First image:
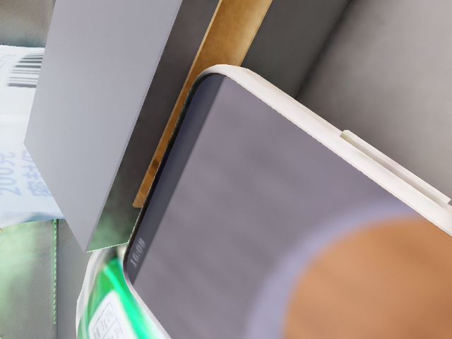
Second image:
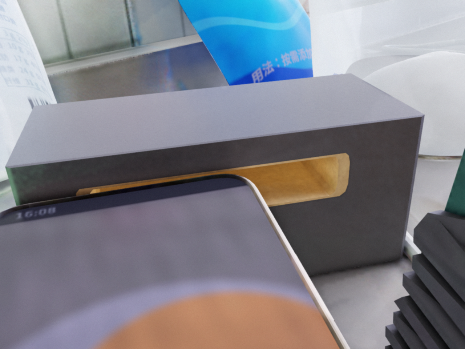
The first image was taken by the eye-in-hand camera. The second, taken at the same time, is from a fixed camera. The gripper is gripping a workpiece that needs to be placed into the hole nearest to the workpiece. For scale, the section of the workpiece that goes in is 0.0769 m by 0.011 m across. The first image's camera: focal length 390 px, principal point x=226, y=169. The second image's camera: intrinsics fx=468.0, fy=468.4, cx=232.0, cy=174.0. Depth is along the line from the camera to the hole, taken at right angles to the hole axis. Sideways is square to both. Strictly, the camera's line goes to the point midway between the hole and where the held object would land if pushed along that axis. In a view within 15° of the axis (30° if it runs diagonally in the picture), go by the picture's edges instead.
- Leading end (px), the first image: x=164, y=175
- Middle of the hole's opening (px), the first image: x=210, y=81
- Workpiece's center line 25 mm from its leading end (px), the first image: x=221, y=233
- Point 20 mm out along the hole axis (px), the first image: x=258, y=125
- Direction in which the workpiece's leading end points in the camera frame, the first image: [-0.66, -0.59, 0.46]
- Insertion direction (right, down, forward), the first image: [-0.59, -0.63, 0.51]
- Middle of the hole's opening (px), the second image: x=220, y=192
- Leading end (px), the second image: x=126, y=200
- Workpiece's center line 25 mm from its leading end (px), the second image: x=133, y=253
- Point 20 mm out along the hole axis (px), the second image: x=234, y=225
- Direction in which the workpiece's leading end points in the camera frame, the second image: [-0.26, -0.51, 0.82]
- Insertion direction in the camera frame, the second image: [-0.22, -0.44, 0.87]
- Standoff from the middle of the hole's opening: 2 mm
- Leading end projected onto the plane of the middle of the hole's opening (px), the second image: x=126, y=196
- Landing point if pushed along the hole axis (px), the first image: x=160, y=170

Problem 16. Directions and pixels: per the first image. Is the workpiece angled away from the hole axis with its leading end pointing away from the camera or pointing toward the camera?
Toward

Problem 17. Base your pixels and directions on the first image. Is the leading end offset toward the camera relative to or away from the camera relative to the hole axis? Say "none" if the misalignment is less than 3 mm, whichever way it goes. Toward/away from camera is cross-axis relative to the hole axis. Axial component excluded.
Away

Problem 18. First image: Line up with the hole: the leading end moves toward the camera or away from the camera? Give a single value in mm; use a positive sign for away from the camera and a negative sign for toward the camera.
-13

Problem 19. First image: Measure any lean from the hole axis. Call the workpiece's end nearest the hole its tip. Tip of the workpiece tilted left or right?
Left

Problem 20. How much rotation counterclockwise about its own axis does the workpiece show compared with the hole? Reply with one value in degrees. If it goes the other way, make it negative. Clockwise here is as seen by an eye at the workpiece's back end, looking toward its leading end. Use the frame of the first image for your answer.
-0.1

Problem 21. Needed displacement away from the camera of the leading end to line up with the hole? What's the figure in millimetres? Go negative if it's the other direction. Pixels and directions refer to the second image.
7
